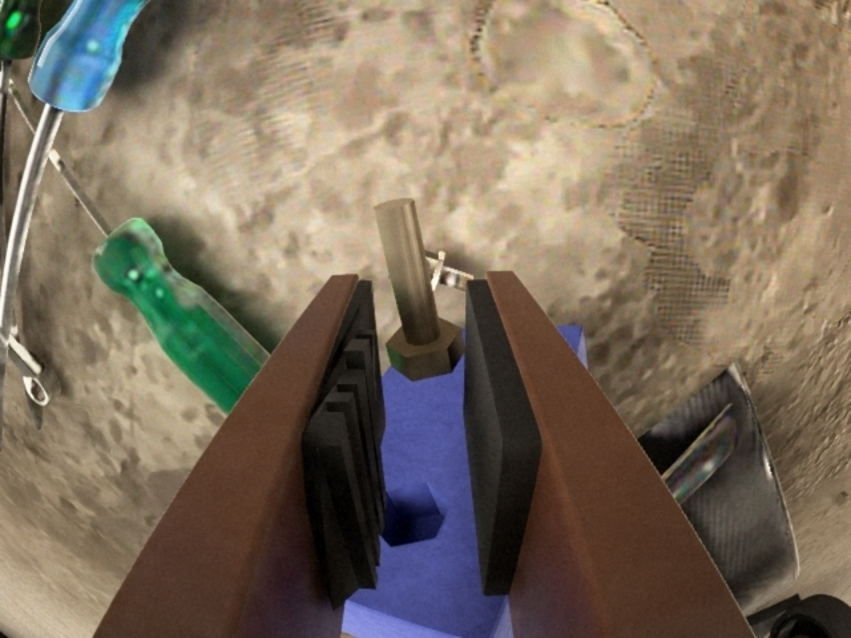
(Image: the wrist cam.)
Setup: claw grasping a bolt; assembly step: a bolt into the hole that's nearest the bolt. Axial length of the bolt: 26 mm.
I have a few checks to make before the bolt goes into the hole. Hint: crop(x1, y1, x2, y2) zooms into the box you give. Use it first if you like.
crop(150, 110, 670, 630)
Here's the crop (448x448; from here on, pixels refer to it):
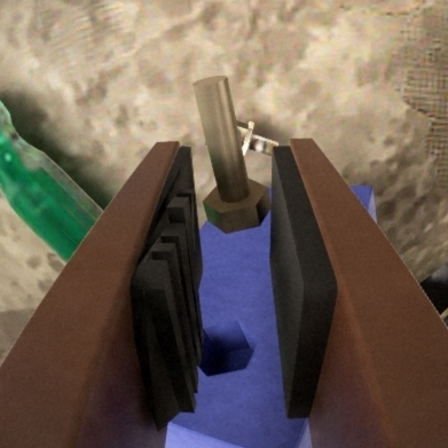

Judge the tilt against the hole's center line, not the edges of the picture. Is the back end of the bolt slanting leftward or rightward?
It slants rightward.

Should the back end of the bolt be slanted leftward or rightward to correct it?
It should be slanted leftward.

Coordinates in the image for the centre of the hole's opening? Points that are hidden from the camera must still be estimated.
[223, 347]

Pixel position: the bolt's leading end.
[239, 214]

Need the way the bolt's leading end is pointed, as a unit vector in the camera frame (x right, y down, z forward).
[0.19, 0.87, 0.46]

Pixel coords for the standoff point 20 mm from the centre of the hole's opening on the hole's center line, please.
[195, 294]

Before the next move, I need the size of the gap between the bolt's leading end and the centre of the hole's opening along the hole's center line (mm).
35.3 mm

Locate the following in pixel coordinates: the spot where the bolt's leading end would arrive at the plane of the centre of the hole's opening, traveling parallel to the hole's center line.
[278, 328]
